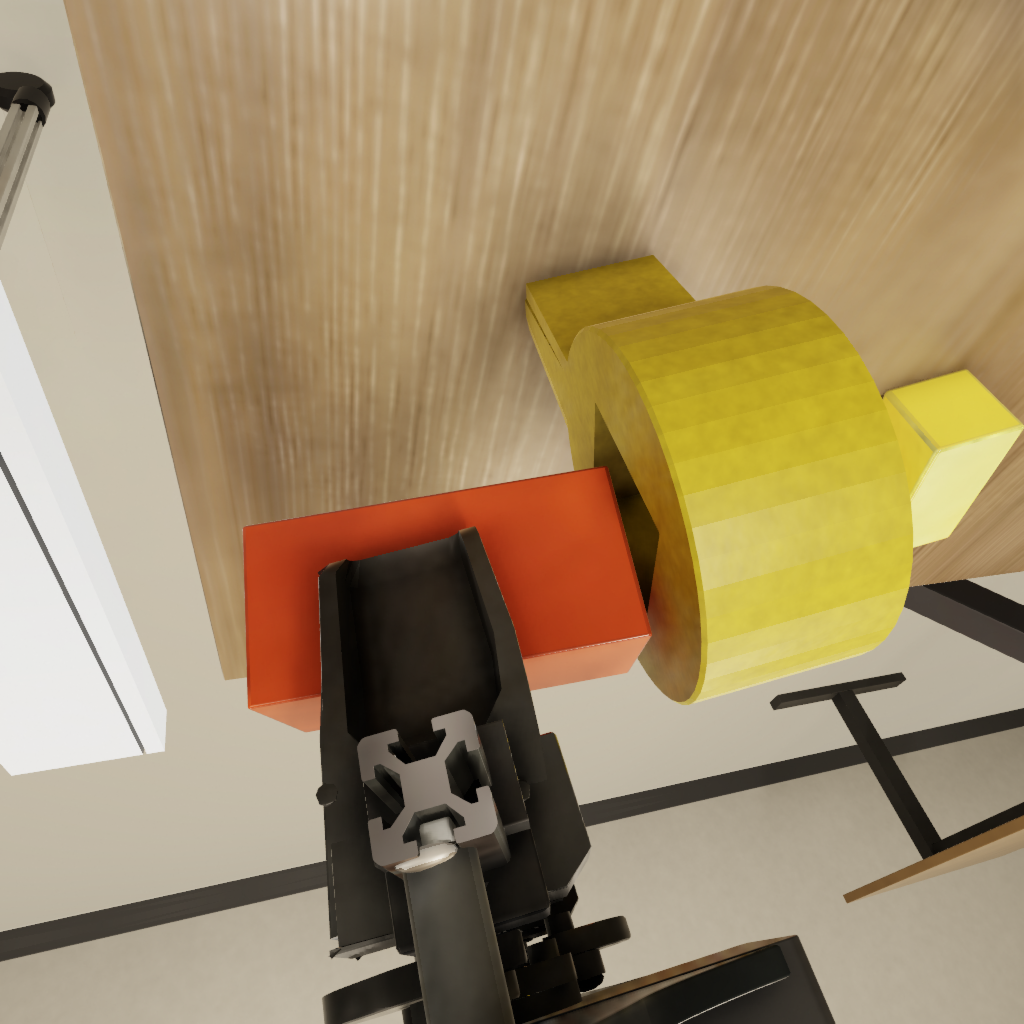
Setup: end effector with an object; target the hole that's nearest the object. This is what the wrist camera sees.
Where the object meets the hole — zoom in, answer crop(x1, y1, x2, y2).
crop(310, 190, 930, 810)
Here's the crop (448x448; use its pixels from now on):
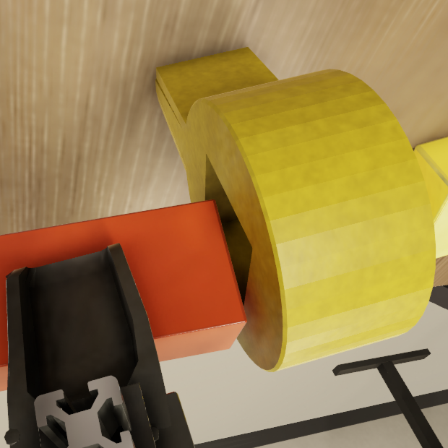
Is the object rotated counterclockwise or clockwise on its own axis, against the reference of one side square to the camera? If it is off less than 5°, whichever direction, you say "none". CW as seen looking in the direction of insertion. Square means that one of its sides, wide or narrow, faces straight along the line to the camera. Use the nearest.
counterclockwise
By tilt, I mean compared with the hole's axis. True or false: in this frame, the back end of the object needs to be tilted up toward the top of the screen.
False
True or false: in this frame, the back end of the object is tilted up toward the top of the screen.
True
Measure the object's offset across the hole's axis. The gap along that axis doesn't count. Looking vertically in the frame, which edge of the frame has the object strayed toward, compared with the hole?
The bottom edge
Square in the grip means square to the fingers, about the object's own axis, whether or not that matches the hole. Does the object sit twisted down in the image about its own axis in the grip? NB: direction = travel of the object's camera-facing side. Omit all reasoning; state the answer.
yes
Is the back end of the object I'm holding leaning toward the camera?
No.
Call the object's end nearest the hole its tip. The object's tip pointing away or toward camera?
toward
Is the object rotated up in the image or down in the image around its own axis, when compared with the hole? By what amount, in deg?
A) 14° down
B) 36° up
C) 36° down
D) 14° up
A
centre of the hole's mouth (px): (224,236)
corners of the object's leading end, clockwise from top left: (215,197), (248,321), (230,349), (205,246)
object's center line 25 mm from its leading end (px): (121,296)
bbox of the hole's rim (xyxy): [204, 152, 252, 316]
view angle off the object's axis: 80°
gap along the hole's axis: 3.5 mm
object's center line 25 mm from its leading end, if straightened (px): (123,304)
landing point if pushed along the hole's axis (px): (237,274)
